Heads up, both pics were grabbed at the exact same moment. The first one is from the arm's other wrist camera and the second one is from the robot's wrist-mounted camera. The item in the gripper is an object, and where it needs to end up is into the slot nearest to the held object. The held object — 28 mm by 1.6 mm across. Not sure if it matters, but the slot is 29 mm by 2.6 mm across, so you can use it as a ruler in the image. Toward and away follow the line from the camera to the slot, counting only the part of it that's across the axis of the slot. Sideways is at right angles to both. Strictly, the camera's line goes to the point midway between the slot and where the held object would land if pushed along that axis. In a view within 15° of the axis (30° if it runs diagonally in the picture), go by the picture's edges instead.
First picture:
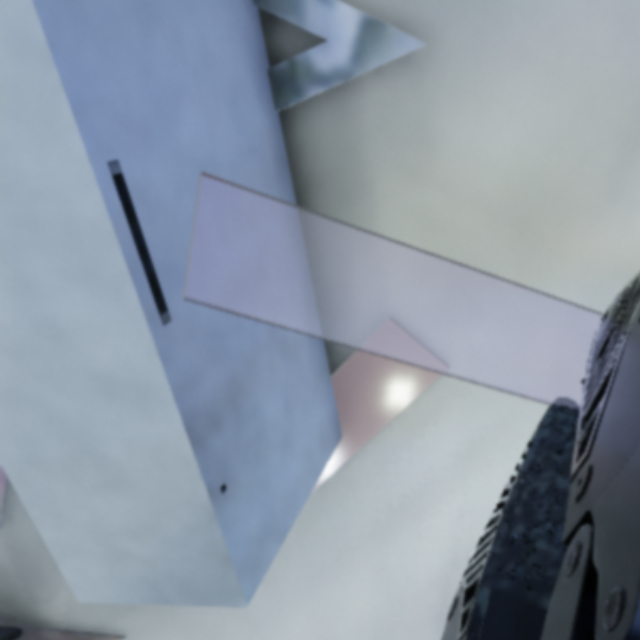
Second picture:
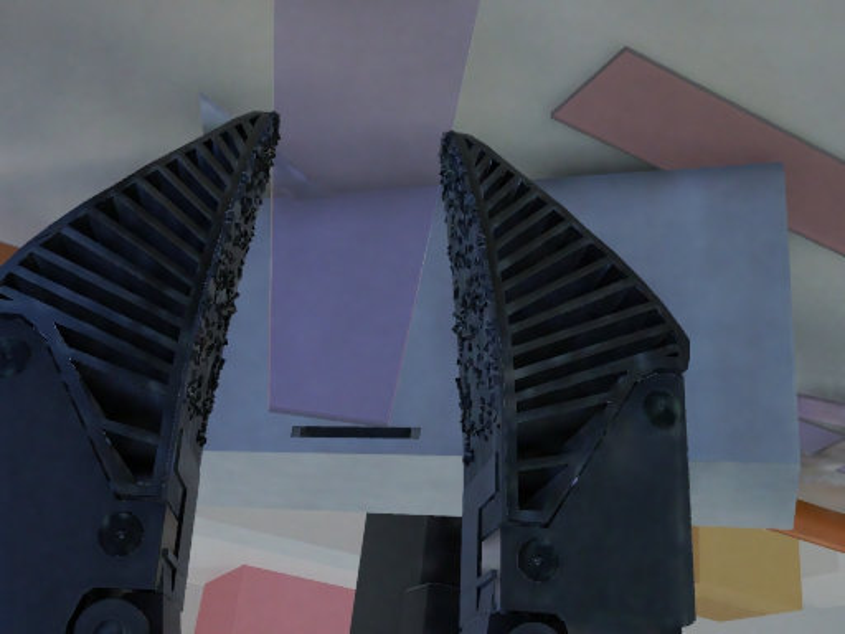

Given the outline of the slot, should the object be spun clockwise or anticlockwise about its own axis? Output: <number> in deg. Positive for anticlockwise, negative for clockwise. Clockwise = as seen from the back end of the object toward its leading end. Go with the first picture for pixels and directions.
-3
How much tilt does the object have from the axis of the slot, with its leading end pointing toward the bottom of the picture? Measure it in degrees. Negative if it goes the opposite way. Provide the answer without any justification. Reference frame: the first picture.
-19
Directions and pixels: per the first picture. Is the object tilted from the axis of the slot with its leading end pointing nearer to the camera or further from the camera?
Nearer
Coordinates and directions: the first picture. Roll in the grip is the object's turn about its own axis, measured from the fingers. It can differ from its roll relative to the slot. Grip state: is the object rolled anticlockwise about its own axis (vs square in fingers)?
No
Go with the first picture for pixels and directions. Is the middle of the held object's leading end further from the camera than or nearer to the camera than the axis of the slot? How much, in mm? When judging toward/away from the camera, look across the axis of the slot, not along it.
Nearer, 1.4 mm
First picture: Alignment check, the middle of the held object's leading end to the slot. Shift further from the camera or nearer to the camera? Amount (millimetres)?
Further, 1.4 mm
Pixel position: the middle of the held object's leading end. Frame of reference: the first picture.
(192, 239)
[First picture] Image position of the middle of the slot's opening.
(142, 247)
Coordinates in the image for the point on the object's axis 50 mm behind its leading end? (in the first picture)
(435, 316)
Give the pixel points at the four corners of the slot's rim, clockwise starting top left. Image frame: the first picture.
(112, 175), (121, 172), (167, 310), (160, 315)
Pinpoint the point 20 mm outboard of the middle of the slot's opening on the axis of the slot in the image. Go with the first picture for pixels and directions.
(239, 249)
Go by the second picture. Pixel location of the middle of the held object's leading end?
(328, 417)
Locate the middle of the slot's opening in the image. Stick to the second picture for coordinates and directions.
(354, 432)
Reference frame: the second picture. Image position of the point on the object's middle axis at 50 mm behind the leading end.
(343, 289)
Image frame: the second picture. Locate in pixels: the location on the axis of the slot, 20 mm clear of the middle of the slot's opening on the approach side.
(324, 399)
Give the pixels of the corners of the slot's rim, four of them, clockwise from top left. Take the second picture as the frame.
(301, 426), (411, 427), (410, 438), (299, 436)
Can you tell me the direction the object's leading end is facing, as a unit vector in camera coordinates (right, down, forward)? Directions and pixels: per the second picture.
[-0.13, 0.58, 0.81]
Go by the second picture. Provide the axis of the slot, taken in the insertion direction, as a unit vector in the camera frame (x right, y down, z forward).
[0.29, 0.47, 0.84]
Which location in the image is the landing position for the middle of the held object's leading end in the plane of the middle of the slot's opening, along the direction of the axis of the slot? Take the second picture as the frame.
(345, 435)
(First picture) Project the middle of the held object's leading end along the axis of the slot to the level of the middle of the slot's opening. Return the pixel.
(135, 238)
